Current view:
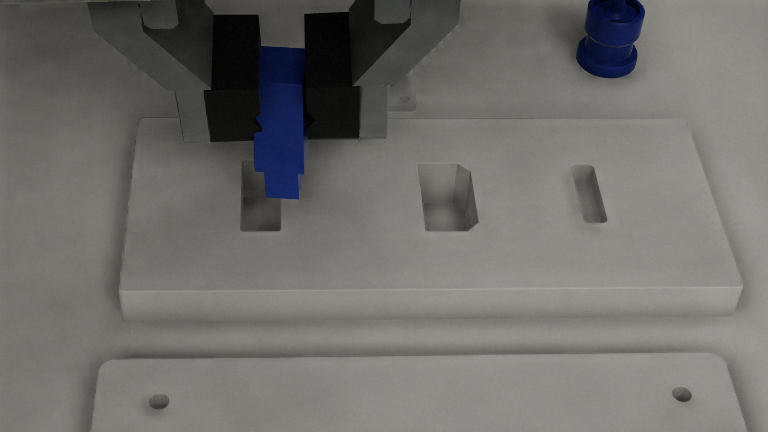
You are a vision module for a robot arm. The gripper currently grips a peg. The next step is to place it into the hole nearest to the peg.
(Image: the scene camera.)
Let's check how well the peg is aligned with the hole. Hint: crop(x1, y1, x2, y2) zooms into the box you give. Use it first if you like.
crop(100, 40, 400, 340)
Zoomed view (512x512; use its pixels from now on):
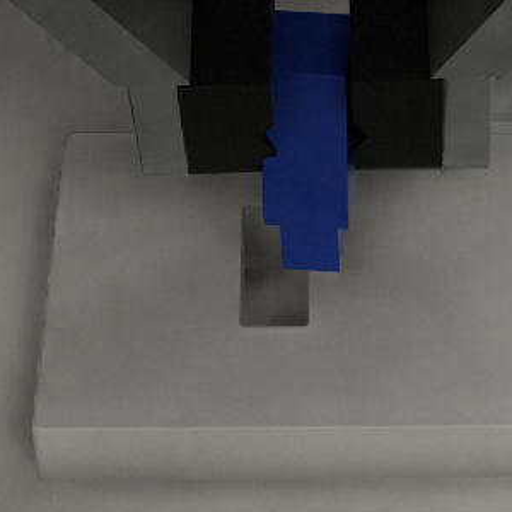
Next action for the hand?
Tilt the peg's tail end 3° right and 6° to the far side, pivoting on its bottom. Twist it 7° counterclockwise, as seen from its tail end. Shift the peg 5.3 mm left. Then guide it straight in.
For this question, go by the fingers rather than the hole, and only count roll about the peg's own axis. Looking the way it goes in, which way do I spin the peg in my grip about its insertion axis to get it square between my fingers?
Counterclockwise
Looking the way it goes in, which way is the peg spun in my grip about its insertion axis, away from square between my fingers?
Clockwise
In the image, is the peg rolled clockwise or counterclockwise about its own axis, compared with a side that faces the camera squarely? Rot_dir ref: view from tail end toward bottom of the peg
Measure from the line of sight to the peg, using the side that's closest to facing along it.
clockwise
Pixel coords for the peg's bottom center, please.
(320, 211)
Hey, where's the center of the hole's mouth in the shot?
(274, 263)
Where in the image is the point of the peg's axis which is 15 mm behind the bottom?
(314, 118)
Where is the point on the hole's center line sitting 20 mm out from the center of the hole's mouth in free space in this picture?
(272, 129)
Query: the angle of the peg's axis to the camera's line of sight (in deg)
43
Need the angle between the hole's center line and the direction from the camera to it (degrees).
47
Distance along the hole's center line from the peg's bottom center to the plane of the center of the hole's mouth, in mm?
7.5 mm
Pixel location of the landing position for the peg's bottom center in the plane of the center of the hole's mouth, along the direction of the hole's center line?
(320, 260)
